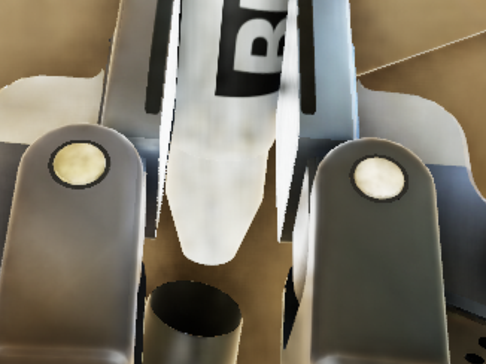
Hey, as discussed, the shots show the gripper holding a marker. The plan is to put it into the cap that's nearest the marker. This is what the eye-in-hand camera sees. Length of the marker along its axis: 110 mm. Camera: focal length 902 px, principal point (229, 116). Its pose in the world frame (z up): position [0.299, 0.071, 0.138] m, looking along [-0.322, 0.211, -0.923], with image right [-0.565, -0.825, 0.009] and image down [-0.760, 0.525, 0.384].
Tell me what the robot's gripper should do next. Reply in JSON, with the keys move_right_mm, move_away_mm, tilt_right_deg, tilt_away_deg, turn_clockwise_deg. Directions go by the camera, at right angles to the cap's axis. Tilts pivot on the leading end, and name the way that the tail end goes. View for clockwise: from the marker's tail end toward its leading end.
{"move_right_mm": 0.1, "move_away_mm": 0.4, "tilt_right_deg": 7, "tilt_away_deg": 1, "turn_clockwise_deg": 0}
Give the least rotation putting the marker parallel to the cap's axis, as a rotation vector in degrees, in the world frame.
[0, 0, -8]
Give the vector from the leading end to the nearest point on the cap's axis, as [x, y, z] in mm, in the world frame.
[-0.1, -0.1, -0.4]
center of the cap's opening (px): (195, 308)
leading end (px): (208, 250)
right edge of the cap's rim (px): (240, 320)
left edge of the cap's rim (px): (150, 297)
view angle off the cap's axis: 56°
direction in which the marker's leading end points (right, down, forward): [-0.09, 0.92, 0.38]
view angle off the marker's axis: 59°
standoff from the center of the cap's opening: 10.9 mm
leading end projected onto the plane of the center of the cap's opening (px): (194, 310)
